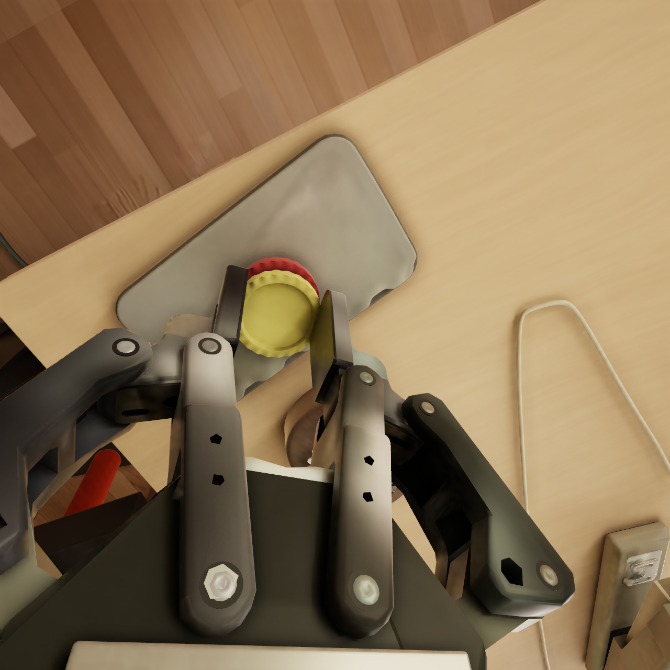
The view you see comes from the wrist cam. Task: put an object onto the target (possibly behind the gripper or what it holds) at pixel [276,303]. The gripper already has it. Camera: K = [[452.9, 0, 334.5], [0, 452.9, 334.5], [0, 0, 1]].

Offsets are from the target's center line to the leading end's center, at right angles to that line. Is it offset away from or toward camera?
Away
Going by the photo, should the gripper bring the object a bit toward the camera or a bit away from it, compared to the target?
A bit toward the camera, 2.4 mm.
